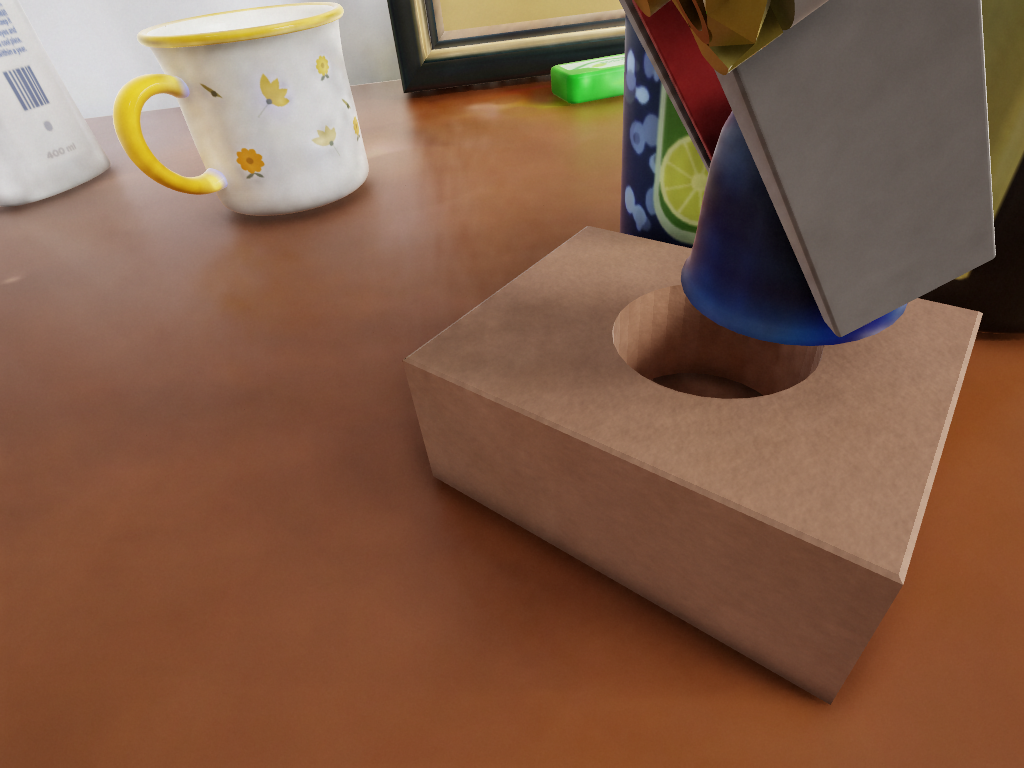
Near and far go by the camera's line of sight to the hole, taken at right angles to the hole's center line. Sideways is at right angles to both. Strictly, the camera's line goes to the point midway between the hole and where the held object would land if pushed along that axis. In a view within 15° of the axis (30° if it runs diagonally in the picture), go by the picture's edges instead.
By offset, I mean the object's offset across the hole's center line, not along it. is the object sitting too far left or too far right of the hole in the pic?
too far right

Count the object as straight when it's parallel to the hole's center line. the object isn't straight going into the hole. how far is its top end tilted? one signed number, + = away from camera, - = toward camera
-5°

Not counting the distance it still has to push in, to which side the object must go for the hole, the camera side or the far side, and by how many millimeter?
To the far side, 3 mm.

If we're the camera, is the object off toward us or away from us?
toward us

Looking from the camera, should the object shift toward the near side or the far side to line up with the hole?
Far side
